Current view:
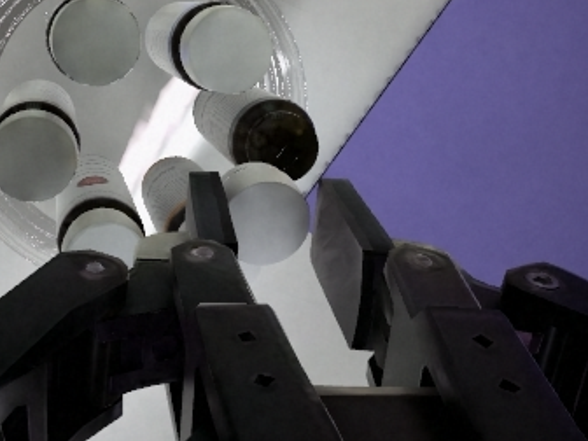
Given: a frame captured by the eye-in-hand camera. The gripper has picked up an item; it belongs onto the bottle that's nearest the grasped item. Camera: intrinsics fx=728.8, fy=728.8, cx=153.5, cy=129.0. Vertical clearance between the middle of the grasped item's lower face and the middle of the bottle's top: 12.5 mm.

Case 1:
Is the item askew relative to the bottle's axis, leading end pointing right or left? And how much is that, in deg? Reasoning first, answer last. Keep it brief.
Leading end at (251, 201)
10 mm back along its center line: (262, 218)
If it were straight, that would be at (263, 212)
The difference has a component of 0.9 px left
At about 4.21 px/mm, that's 0.9 / 4.21 = 0.2 mm
Its back end leans asin(0.2 / 10) = 1° that way, so its leading end points right
=> right, 1 degree
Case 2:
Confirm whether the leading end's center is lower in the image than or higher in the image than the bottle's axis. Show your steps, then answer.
Leading end at (251, 201), bottle at (285, 148)
Gap along the axis ≈ 12.5 mm
Pushed straight on, it lands at (239, 188)
Its miss has a component of 38.6 px down in the image
Scale that way ≈ 3.74 px/mm
Offset = 38.6 / 3.74 = 10.3 mm
=> lower
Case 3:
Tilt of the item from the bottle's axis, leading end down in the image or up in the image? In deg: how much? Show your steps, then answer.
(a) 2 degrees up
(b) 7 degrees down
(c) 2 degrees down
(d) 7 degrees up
Leading end at (251, 201)
10 mm back along its center line: (262, 218)
If it were straight, that would be at (263, 212)
The difference has a component of 5.6 px down in the image
At about 4.18 px/mm, that's 5.6 / 4.18 = 1.3 mm
Its back end leans asin(1.3 / 10) = 7° that way, so its leading end points up in the image
=> d
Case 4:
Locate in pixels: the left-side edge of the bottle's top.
(250, 149)
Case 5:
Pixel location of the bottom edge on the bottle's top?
(284, 183)
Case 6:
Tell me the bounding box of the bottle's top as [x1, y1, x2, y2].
[251, 114, 319, 182]
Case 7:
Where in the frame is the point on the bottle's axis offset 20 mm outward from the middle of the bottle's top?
(311, 165)
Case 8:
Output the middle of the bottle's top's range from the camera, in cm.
19.3 cm
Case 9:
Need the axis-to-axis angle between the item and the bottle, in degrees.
8 degrees
